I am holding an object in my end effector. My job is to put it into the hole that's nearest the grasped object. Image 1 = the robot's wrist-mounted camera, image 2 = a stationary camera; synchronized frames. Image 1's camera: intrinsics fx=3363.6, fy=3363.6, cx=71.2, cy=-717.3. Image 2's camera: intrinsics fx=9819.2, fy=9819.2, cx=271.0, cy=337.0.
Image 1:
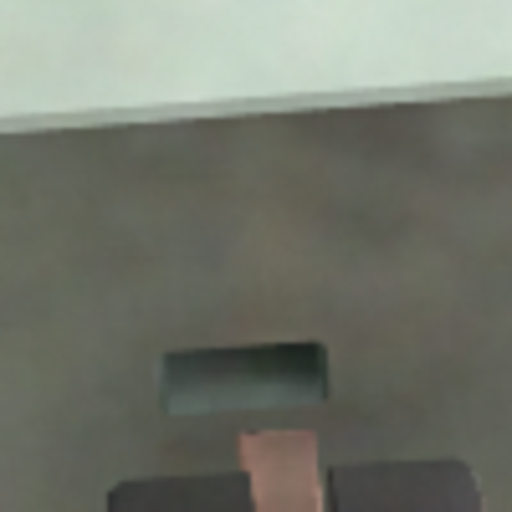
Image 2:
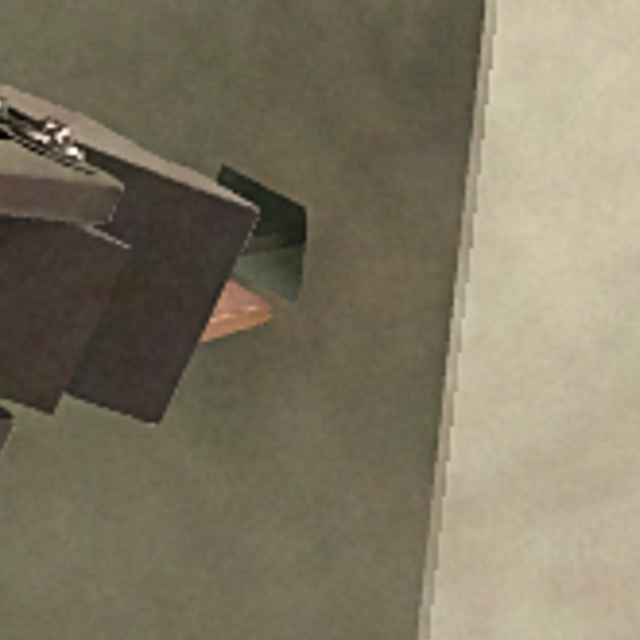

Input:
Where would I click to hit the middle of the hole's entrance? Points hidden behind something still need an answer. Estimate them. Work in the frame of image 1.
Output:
(242, 378)

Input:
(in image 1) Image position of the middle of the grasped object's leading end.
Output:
(275, 435)

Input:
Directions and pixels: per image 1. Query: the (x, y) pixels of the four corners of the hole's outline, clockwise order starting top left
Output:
(152, 353), (326, 339), (330, 403), (160, 415)

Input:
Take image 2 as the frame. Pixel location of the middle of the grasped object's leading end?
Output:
(251, 301)

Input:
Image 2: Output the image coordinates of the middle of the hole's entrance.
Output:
(258, 234)

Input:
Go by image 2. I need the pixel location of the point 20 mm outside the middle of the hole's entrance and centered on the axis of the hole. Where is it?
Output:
(6, 279)

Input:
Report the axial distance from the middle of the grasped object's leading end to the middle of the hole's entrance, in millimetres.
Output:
1.4

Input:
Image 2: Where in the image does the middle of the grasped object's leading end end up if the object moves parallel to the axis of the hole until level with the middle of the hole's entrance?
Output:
(268, 297)

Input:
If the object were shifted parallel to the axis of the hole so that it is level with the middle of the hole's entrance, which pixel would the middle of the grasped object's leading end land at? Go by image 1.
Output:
(273, 412)

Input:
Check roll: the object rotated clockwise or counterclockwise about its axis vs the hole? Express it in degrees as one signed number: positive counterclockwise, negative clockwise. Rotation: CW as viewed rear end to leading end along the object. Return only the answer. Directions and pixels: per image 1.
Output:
-1.8

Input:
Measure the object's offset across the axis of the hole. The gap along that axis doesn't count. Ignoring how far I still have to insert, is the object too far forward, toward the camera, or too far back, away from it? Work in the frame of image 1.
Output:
It's too far back.

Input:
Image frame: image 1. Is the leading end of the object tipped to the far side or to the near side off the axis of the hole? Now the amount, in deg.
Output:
5.3 degrees to the near side

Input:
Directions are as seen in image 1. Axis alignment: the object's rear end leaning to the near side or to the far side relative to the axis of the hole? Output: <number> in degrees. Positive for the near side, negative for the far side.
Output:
-5.3

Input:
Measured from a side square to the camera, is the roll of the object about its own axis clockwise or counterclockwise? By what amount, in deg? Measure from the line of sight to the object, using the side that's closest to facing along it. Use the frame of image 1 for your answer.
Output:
Unclear from this view: somewhere between 23.0 degrees clockwise and 7.0 degrees counterclockwise. A closer look or another angle would help.
